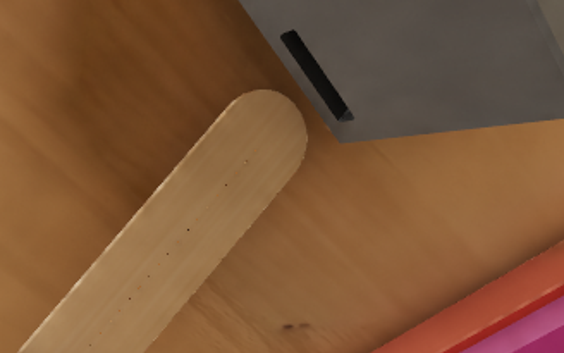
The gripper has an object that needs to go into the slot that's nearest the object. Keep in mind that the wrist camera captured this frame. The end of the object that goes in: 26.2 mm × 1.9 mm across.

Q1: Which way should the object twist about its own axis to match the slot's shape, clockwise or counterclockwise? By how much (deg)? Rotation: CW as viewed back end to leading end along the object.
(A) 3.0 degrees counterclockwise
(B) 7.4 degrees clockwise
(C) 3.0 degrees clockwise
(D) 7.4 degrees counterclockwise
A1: C

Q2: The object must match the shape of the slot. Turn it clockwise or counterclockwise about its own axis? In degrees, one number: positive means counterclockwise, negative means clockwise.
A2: -3.0

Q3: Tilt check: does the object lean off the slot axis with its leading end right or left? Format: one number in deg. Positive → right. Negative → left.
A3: 0.8

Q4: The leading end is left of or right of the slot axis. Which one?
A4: Left

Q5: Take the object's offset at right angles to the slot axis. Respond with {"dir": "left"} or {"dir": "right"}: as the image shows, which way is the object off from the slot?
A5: {"dir": "left"}

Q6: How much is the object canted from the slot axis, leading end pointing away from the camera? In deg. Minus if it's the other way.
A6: -5.9

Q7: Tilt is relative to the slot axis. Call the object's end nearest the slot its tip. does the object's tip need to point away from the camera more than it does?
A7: yes

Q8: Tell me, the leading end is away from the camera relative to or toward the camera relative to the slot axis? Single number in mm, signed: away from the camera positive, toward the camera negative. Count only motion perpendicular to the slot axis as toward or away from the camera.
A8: 7.6

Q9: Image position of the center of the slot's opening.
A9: (317, 78)

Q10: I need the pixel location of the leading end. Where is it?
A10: (292, 104)

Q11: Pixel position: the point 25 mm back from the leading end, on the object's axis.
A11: (231, 175)

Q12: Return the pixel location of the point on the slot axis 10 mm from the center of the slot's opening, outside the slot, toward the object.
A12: (294, 106)

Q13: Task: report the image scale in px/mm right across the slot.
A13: 4.4

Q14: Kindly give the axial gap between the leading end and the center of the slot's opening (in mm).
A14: 3.4

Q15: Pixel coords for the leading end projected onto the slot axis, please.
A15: (309, 87)

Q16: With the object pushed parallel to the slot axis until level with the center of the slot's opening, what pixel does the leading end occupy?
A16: (300, 95)
